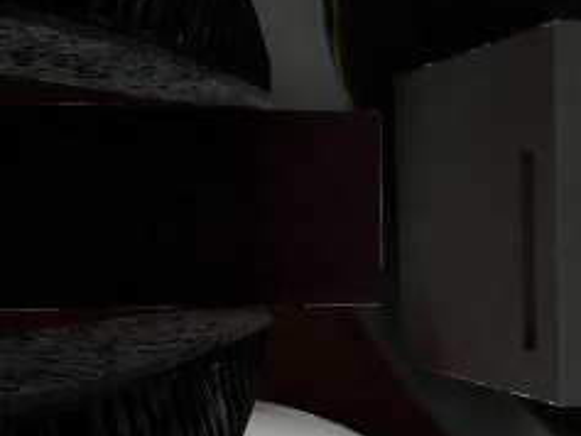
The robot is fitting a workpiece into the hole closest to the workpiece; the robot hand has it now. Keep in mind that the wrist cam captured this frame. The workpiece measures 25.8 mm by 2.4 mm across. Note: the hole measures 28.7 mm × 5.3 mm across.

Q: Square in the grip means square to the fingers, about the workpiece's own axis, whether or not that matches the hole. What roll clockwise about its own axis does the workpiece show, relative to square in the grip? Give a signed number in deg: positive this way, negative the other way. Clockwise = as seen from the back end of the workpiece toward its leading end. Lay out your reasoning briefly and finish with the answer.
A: Across its leading end, its midline runs from [381, 111] to [381, 304]
Square in the fingers, that would run from [380, 111] to [382, 304]
So it's rolled about 2° clockwise
=> 2
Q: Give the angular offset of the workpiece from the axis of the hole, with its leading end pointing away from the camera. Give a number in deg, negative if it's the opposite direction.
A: -8
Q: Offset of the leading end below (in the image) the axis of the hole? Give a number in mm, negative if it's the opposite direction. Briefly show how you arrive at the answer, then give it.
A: Leading end at [381, 208], hole at [528, 250]
Gap along the axis ≈ 21.5 mm
Pushed straight in, it lands at [535, 208]
Its miss has a component of 41.9 px up in the image
Scale that way ≈ 7.08 px/mm
Offset = 41.9 / 7.08 = 5.9 mm
=> -5.9
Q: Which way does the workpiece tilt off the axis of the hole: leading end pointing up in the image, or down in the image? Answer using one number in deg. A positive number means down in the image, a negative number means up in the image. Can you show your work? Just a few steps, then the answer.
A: Leading end at [381, 208]
30 mm back along its center line: [137, 206]
If it were straight, that would be at [138, 209]
The difference has a component of 2.8 px up in the image
At about 8.01 px/mm, that's 2.8 / 8.01 = 0.3 mm
Its back end leans asin(0.3 / 30) = 1° that way, so its leading end points down in the image
=> 1
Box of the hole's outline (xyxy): [520, 148, 536, 352]
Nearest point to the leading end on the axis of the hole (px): [376, 252]
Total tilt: 8°
